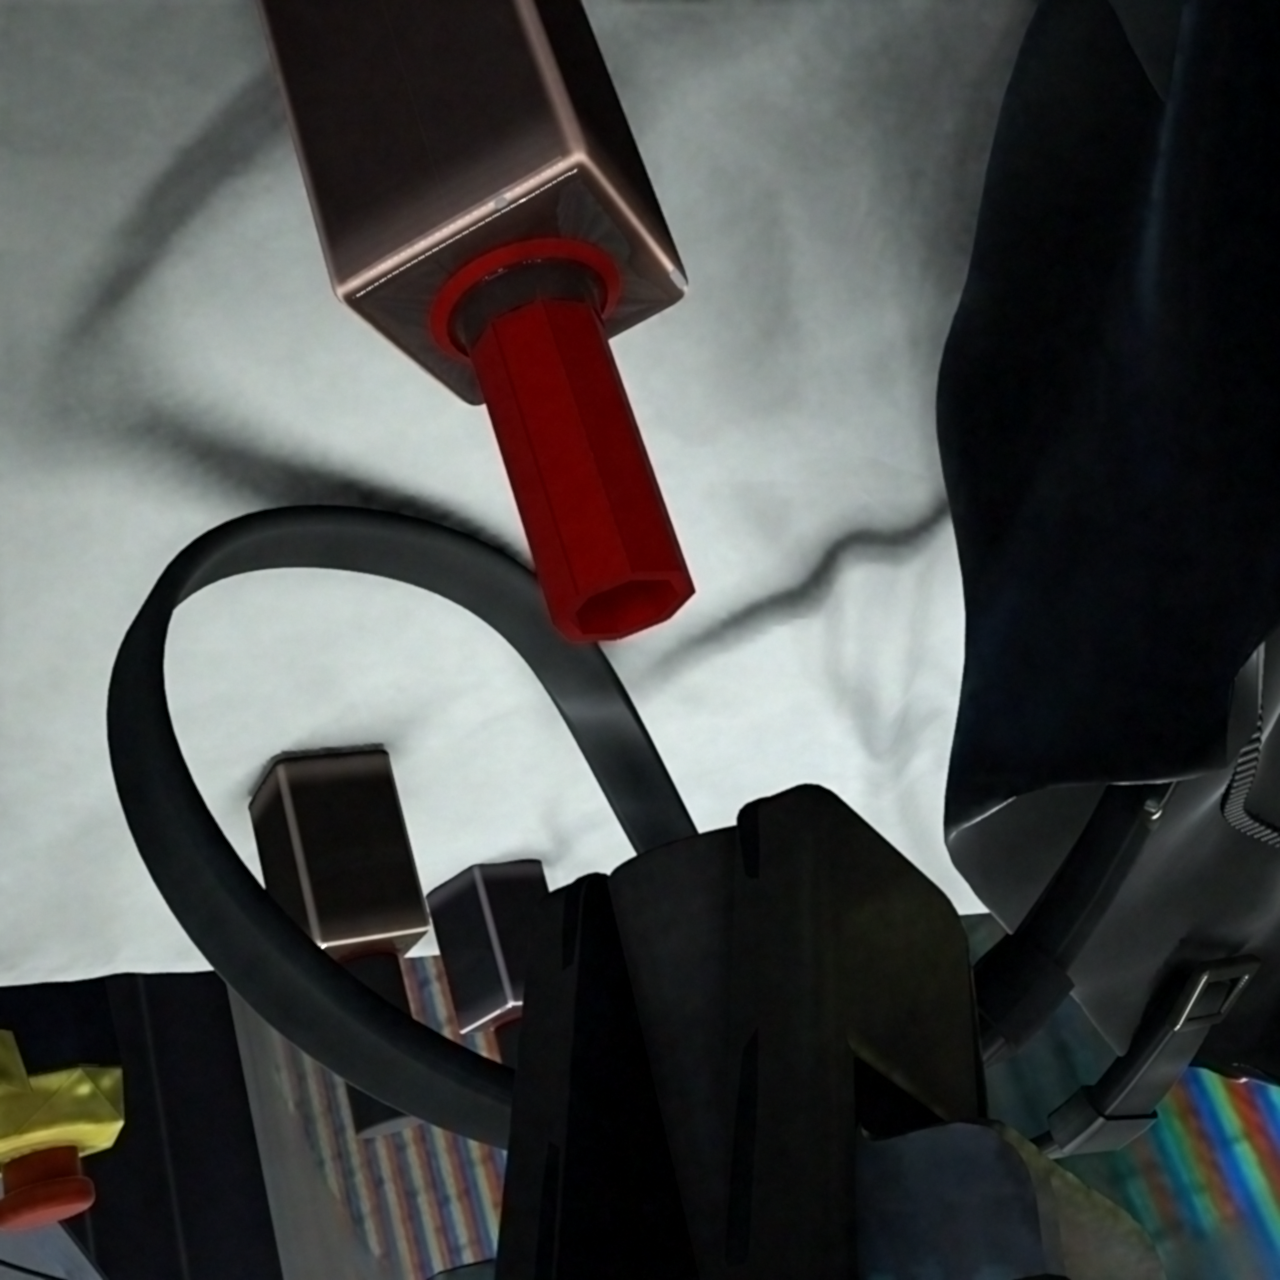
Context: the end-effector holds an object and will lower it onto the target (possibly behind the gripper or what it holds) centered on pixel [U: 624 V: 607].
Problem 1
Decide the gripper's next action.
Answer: Swing the object's back end 4° right and 4° toward the camera, pivoting on its leading end. Then slide it straight on.
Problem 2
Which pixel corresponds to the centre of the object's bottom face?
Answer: (710, 852)
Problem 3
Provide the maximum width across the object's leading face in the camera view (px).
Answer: 213 px
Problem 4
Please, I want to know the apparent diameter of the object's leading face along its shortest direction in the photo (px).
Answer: 42 px
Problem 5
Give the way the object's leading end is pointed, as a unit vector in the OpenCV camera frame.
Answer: [-0.23, -0.91, 0.33]
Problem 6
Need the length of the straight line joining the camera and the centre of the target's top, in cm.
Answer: 13.1 cm
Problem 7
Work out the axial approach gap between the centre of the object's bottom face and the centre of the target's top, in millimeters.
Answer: 22.7 mm
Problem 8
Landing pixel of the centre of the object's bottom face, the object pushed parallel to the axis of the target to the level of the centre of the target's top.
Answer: (628, 603)
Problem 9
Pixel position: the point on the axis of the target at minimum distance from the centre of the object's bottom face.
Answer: (706, 855)
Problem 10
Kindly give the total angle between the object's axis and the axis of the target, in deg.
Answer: 5°
